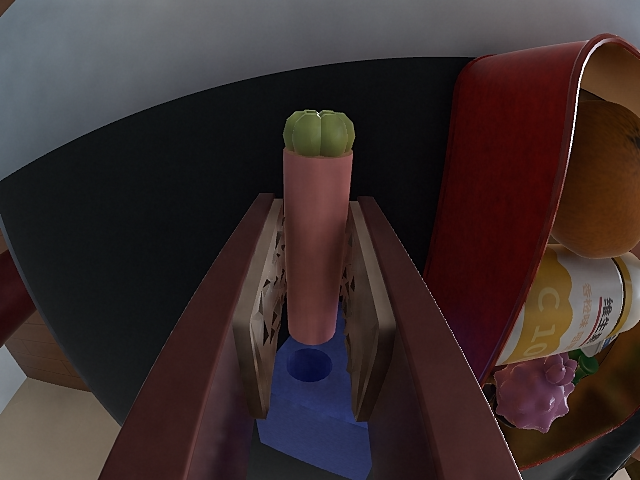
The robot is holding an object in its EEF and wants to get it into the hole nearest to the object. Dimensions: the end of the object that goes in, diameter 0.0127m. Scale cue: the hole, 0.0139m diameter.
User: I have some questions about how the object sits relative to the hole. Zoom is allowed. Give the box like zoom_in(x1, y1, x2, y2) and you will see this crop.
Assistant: zoom_in(160, 70, 490, 400)
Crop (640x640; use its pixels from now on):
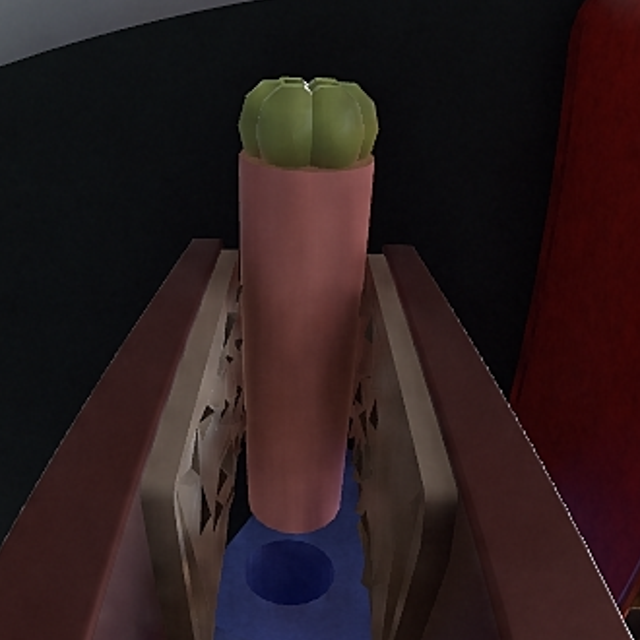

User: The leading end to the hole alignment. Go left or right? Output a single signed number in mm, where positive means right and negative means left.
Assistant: -0.4

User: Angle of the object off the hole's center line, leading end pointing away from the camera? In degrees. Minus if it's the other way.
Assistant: 6
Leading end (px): (294, 506)
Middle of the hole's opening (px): (289, 570)
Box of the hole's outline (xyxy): [243, 539, 334, 605]
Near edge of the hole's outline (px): (287, 605)
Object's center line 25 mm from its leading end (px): (299, 355)
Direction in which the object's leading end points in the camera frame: [-0.04, 0.86, 0.50]
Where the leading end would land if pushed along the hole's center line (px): (291, 573)
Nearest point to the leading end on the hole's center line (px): (291, 504)
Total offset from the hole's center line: 0.6 mm
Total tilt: 6°
